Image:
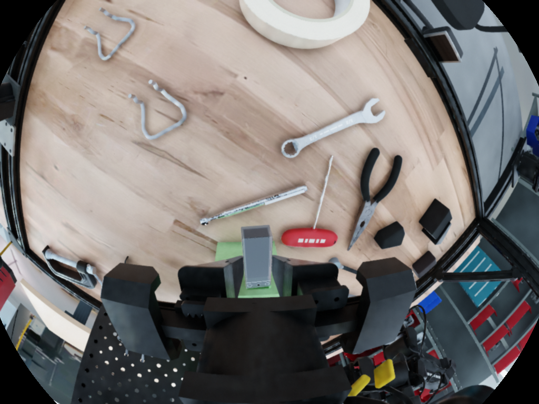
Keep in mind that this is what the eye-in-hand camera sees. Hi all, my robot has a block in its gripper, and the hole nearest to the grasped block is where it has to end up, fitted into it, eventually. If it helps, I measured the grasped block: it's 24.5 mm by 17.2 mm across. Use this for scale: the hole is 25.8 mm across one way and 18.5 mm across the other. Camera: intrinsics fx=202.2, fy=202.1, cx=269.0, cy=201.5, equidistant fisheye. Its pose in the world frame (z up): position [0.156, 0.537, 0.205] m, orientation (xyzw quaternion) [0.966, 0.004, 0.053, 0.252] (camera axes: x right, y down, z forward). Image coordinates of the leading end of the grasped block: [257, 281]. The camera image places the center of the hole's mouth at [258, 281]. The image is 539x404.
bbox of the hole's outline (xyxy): [245, 274, 271, 289]
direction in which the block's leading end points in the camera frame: [-0.02, 0.88, 0.48]
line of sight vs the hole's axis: 38°
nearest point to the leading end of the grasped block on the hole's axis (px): [258, 275]
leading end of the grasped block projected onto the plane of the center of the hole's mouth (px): [257, 287]
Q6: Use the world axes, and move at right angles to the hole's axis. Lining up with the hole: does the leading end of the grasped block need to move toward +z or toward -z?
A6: -z
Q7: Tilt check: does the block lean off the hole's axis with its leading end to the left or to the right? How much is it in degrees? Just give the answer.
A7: 1° right
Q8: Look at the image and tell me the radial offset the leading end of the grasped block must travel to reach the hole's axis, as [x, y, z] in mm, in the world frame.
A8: [1.2, 0.0, -7.4]
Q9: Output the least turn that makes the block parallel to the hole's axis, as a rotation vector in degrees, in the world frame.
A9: [0, 0, -1]
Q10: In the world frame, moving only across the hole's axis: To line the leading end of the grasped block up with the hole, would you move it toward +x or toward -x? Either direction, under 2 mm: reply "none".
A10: none
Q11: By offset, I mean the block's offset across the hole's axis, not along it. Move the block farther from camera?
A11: Yes
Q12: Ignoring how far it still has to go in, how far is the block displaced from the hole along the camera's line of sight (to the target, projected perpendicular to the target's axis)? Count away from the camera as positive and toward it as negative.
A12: -7.4 mm
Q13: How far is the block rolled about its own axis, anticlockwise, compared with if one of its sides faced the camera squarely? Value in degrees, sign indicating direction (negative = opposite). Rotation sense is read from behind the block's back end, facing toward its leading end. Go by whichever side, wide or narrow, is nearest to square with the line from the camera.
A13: 6
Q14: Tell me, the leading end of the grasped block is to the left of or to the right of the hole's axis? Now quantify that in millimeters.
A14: 0.8 mm left
